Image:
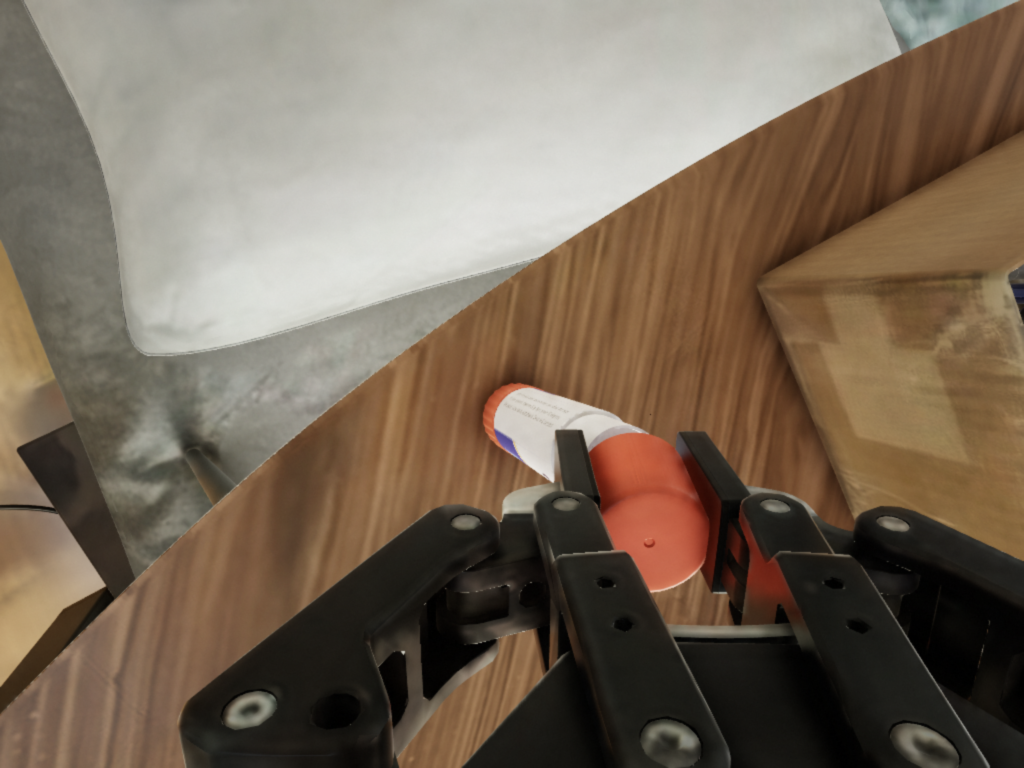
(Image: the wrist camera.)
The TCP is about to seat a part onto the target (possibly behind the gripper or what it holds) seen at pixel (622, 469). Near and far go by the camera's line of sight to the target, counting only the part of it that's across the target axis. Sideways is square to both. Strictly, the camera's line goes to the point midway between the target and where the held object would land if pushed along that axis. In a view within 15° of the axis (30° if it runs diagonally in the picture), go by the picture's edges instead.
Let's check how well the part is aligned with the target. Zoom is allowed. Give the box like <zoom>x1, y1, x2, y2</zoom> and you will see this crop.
<zoom>510, 310, 770, 570</zoom>
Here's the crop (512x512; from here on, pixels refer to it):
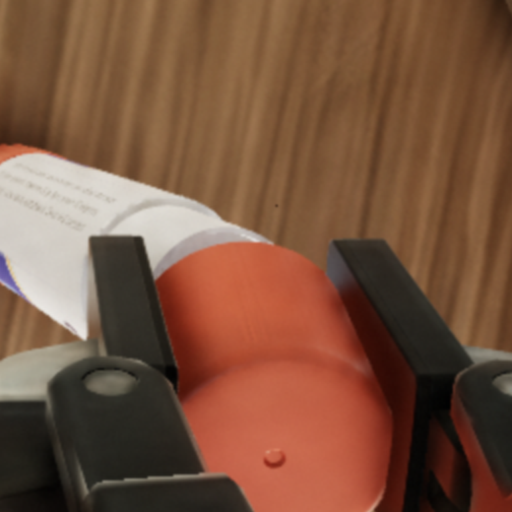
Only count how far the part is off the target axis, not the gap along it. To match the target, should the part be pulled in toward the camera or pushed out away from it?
Pushed out
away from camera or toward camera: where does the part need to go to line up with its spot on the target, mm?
away from camera, 0.9 mm
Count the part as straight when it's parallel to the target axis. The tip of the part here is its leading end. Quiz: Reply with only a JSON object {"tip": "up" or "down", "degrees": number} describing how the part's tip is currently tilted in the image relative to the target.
{"tip": "up", "degrees": 22}
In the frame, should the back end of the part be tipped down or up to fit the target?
up
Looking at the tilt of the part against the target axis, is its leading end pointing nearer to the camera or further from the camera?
Further
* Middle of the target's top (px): (221, 314)
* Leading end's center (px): (238, 337)
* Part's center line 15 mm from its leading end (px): (258, 403)
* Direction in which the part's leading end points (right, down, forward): [0.02, -0.37, 0.93]
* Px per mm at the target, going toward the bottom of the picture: 7.7
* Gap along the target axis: 8.2 mm
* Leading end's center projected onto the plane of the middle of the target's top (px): (210, 322)
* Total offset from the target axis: 1.9 mm
